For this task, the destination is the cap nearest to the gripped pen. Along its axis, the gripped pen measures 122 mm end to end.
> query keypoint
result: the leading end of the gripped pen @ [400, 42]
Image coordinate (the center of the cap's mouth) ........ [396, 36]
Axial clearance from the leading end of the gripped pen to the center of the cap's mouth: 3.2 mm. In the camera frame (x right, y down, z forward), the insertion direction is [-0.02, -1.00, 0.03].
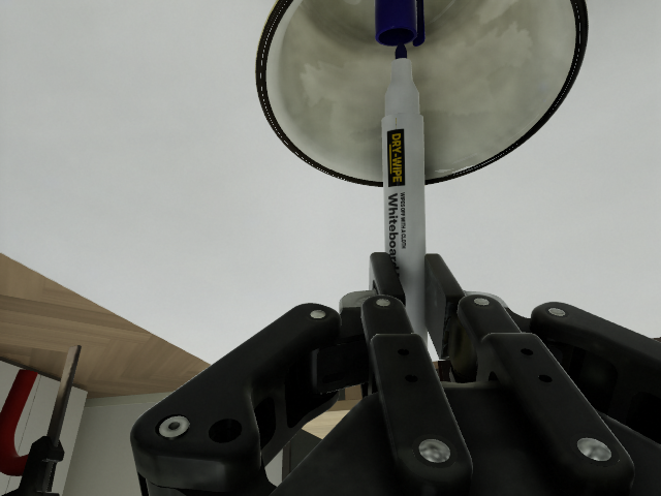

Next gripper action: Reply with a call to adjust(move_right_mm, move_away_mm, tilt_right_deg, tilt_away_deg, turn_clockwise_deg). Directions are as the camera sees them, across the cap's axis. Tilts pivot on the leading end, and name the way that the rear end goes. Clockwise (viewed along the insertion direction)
adjust(-1.6, 2.3, 0, 0, 0)
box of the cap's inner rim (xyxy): [378, 28, 414, 45]
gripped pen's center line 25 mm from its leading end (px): [402, 109]
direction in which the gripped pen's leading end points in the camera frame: [-0.02, -1.00, 0.03]
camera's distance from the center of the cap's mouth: 19.3 cm
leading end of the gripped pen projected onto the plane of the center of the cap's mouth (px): [400, 33]
